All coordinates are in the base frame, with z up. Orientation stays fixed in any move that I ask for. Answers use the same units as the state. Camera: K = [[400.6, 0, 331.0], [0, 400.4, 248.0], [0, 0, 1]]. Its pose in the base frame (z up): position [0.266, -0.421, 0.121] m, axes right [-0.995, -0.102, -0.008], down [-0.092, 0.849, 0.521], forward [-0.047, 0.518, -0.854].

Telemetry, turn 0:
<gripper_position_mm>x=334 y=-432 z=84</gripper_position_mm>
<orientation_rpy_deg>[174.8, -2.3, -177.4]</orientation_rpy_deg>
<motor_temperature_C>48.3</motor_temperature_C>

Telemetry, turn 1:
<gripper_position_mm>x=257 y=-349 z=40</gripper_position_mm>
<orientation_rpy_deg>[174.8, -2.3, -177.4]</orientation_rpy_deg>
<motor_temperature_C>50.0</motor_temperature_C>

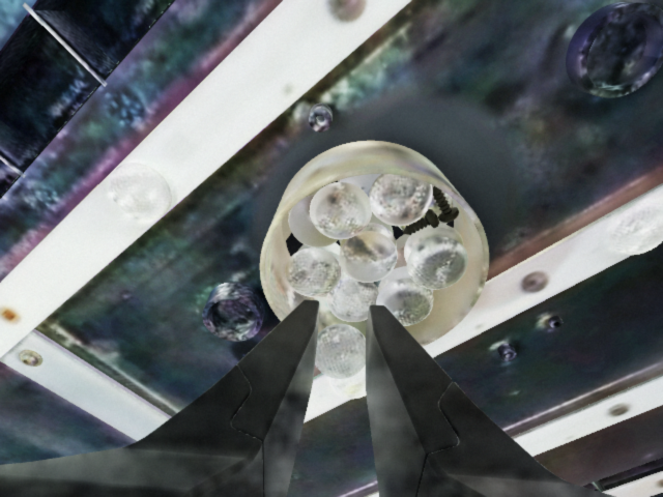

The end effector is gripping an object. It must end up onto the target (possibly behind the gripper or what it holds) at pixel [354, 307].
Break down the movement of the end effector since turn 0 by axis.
x=-77 y=83 z=-44
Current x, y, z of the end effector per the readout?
x=257 y=-349 z=40
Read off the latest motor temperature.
50.0 C
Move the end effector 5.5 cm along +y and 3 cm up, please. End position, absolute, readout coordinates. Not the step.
x=257 y=-294 z=70
